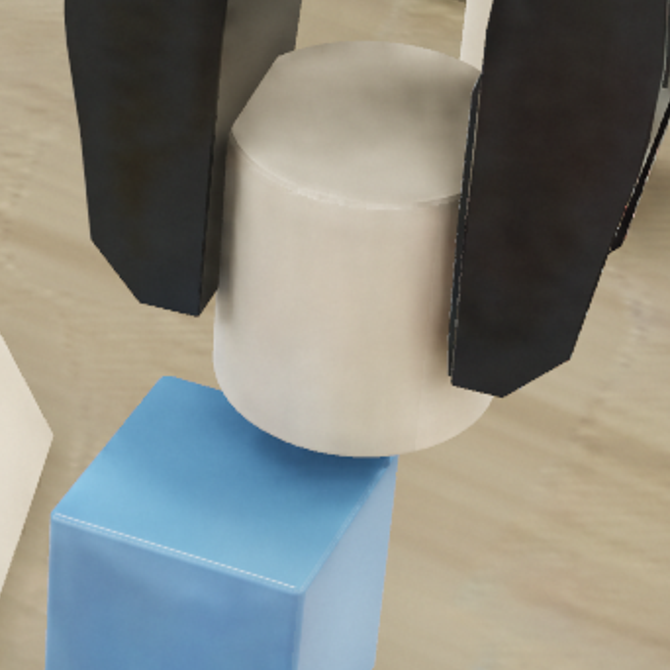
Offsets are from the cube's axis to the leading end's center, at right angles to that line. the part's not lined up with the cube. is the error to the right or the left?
to the right

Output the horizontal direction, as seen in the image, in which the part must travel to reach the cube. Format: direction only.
left

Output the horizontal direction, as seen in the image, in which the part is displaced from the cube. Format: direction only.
right

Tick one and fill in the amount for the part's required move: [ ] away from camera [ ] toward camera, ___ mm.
Toward camera, 10.7 mm

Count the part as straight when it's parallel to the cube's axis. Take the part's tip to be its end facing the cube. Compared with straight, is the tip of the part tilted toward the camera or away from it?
The tip is tilted 5° away from the camera.
